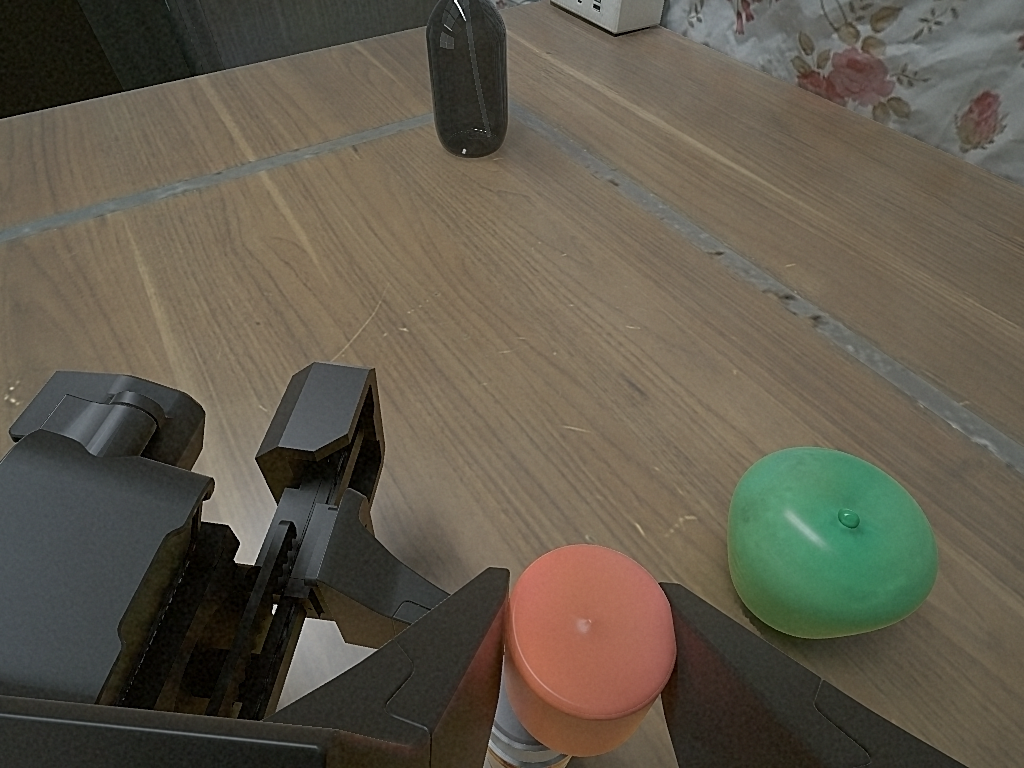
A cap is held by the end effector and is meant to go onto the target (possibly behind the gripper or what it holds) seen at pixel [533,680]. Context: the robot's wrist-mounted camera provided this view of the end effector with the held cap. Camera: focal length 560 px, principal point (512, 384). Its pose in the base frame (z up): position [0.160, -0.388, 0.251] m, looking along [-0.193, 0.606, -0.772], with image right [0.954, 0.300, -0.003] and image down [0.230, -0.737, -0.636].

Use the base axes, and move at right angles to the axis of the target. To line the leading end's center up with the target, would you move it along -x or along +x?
-x
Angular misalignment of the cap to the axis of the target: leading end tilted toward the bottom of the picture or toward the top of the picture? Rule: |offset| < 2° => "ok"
Down
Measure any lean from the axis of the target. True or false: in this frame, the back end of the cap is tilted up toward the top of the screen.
True
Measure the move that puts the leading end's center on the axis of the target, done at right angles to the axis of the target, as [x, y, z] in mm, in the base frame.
[-7.6, -1.6, 0.0]
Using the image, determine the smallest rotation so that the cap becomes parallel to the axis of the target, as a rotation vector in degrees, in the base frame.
[4, 0, 0]
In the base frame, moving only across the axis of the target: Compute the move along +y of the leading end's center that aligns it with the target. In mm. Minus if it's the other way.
-1.6
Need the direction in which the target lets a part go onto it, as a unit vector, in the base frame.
[0.00, 0.00, -1.00]
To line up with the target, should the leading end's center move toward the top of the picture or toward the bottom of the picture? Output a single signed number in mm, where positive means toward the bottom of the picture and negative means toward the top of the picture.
-0.7
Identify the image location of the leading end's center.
(576, 670)
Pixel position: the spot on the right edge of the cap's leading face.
(649, 671)
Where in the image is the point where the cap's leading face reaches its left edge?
(503, 670)
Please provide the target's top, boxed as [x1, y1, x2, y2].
[473, 617, 594, 751]
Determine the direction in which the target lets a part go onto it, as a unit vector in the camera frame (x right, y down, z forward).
[0.00, 0.64, 0.77]
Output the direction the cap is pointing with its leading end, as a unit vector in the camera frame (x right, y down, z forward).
[-0.01, 0.69, 0.72]
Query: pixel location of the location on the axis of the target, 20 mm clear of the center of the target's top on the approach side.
(537, 654)
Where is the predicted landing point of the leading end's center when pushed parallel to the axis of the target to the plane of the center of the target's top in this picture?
(571, 684)
